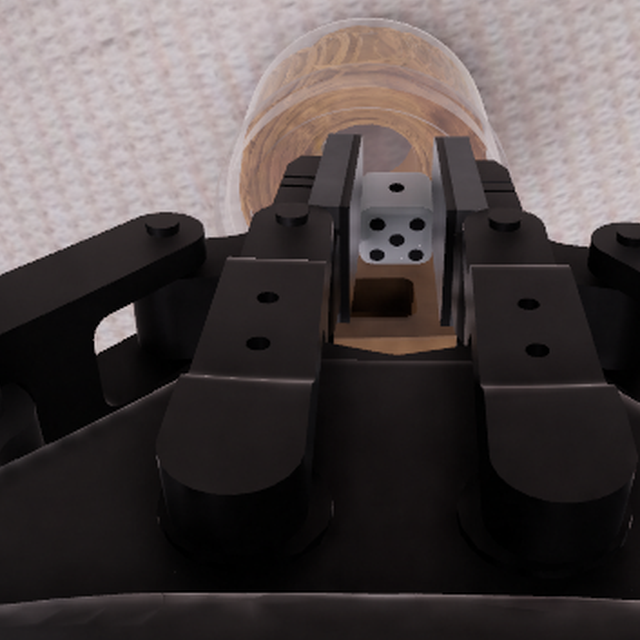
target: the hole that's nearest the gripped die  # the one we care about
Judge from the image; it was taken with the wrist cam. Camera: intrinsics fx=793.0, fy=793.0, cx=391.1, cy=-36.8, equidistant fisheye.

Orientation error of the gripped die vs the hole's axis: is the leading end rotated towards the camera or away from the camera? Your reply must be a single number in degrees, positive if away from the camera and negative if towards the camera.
10.2
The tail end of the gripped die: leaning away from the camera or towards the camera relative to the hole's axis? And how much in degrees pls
towards, 10.2°
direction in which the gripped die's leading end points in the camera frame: [-0.02, 0.95, 0.31]
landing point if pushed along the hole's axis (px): (394, 286)
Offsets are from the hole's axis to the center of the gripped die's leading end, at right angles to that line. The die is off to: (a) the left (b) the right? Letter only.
b
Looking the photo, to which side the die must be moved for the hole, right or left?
Left
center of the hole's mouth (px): (377, 296)
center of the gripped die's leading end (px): (395, 246)
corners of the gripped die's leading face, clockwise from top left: (361, 225), (427, 225), (431, 268), (360, 268)
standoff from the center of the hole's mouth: 10.2 mm
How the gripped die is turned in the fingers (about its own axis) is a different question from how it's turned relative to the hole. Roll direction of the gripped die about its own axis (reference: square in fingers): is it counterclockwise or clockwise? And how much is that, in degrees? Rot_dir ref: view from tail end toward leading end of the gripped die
counterclockwise, 2.1°
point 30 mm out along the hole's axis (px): (379, 168)
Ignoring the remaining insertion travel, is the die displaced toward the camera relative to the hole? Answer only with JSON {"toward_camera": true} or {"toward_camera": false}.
{"toward_camera": false}
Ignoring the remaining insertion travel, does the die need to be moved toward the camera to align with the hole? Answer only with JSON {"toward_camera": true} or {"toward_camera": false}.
{"toward_camera": true}
